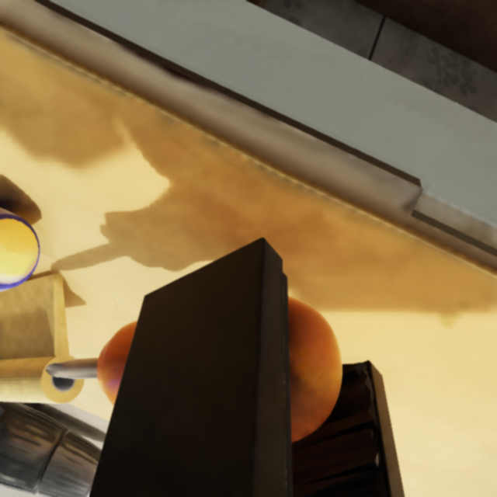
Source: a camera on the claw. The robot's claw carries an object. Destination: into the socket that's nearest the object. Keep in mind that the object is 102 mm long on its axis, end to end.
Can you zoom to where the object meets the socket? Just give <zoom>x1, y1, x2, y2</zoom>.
<zoom>0, 300, 120, 420</zoom>
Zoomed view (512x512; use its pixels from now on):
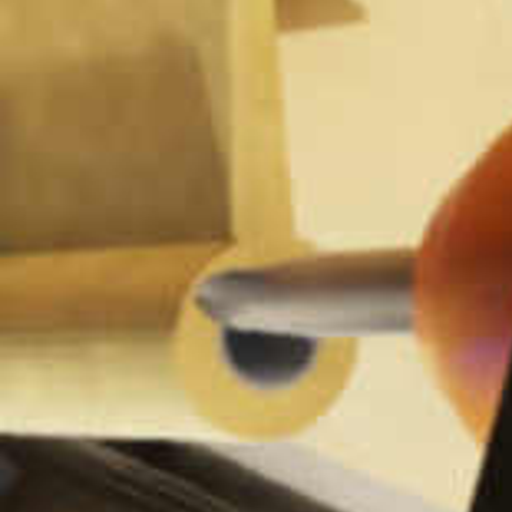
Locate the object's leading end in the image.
[198, 295]
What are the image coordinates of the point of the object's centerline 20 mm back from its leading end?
[350, 293]
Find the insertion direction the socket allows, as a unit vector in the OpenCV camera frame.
[-0.74, 0.16, 0.65]
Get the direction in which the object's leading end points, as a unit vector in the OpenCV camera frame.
[-0.74, 0.14, 0.65]
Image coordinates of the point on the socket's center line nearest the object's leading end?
[319, 336]
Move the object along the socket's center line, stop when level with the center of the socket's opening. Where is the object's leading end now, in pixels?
[151, 296]
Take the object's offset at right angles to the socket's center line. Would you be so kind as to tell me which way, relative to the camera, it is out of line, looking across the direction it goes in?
Toward the camera
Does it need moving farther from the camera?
Yes.
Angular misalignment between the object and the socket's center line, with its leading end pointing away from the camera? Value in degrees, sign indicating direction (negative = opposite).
0
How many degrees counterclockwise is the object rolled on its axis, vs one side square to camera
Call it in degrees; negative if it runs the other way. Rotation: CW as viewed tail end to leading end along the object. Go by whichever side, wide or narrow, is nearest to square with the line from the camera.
+8
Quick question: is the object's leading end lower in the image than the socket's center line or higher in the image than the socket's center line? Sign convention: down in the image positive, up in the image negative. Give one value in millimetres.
-3.2
